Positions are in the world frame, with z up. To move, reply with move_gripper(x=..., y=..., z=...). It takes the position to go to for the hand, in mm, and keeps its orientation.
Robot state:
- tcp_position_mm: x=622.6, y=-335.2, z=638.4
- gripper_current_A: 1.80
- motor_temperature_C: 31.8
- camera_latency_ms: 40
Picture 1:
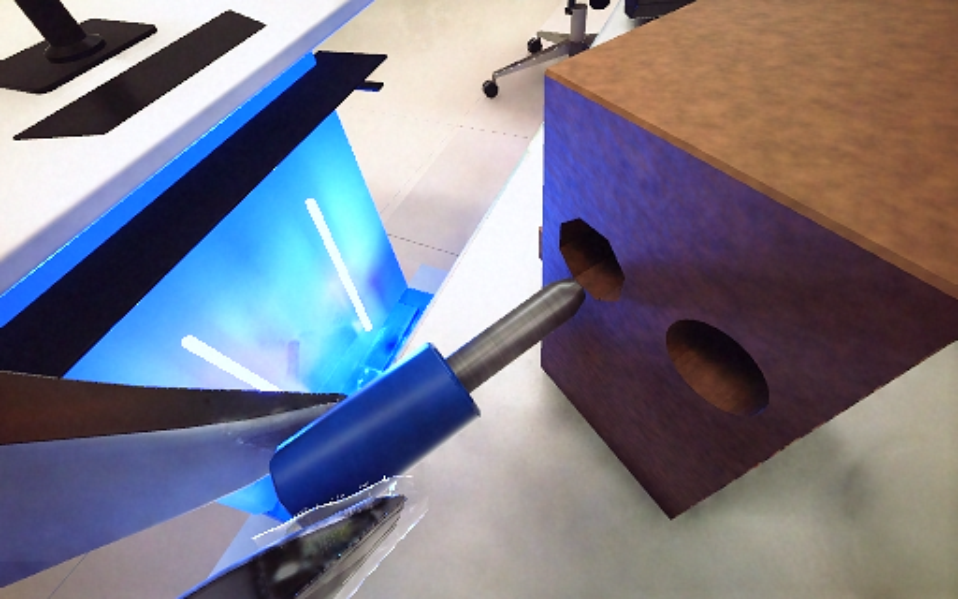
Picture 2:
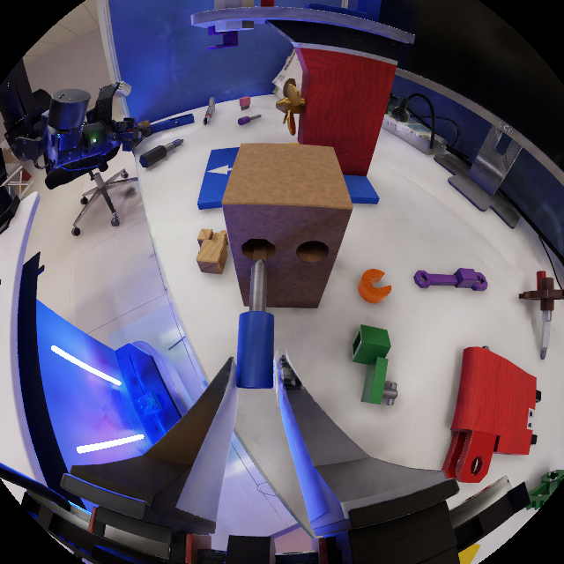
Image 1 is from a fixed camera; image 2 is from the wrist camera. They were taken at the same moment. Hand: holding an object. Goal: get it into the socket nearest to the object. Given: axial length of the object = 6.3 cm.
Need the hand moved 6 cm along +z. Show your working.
Now at x=622.6, y=-335.2, z=638.4
Move by x=0.0, y=0.0, z=60.0
x: 622.6 + 0.0 = 622.6
y: -335.2 + 0.0 = -335.2
z: 638.4 + 60.0 = 698.4
Answer: move_gripper(x=622.6, y=-335.2, z=698.4)
